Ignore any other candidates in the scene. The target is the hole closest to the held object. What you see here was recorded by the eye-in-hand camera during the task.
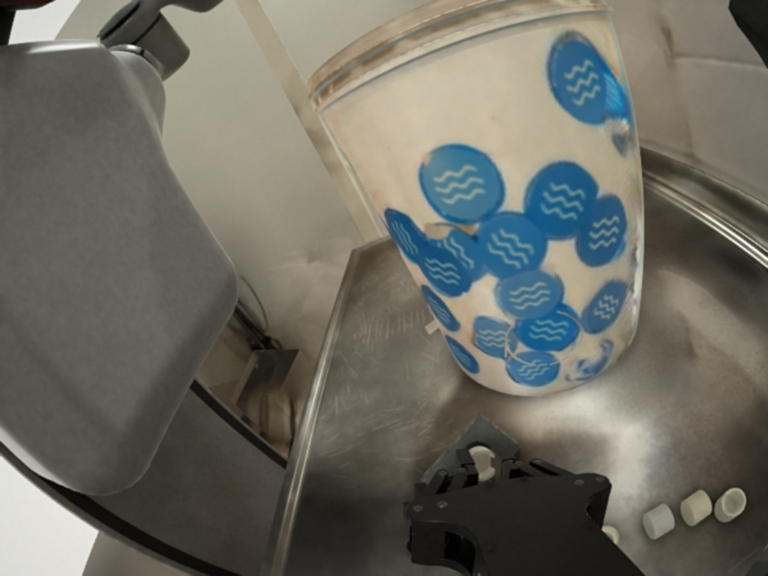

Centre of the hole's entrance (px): (476,455)
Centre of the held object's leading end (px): (477,460)
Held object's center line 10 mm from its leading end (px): (481,464)
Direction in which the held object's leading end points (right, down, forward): [0.05, 0.30, 0.95]

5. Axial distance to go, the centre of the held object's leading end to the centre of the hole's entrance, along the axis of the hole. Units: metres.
Hard to tell when looking along the axis: probably 0.011 to 0.035 m. A look from the side would help.
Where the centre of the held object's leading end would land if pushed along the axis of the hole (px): (476,455)

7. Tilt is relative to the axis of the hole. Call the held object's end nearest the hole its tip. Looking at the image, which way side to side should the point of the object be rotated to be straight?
Right

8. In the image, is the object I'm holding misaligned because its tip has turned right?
No

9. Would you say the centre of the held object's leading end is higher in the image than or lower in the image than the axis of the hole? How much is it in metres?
0.000 m

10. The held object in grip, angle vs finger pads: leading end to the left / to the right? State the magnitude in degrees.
0°
